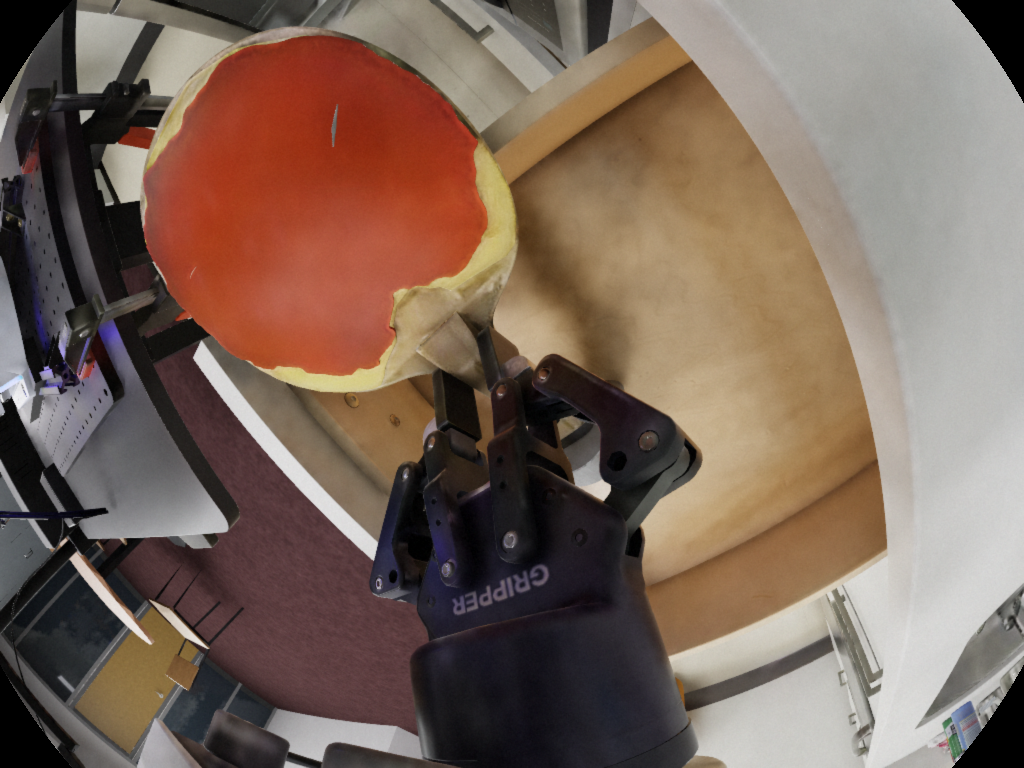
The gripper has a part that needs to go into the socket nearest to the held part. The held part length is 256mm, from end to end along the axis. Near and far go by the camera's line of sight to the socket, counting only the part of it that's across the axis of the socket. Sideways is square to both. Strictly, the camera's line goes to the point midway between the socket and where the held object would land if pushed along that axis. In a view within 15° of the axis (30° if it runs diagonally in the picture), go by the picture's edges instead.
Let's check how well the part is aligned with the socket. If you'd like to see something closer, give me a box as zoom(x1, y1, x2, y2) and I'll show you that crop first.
zoom(390, 270, 660, 540)
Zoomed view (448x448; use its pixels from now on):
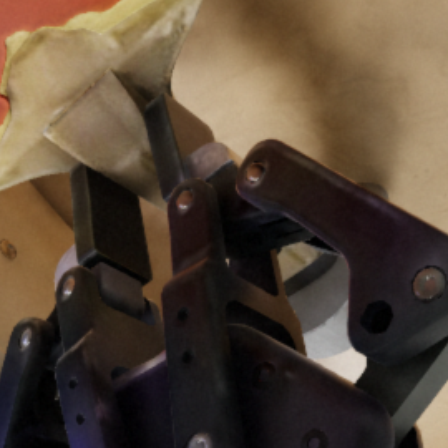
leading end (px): [291, 248]
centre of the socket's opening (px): [293, 256]
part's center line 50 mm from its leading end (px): [202, 181]
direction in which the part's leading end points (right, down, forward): [0.65, 0.48, 0.60]
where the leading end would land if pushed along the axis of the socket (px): [294, 250]
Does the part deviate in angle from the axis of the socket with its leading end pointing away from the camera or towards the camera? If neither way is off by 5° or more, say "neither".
neither
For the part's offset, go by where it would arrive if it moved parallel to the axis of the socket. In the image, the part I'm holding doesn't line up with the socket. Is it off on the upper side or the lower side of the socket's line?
upper
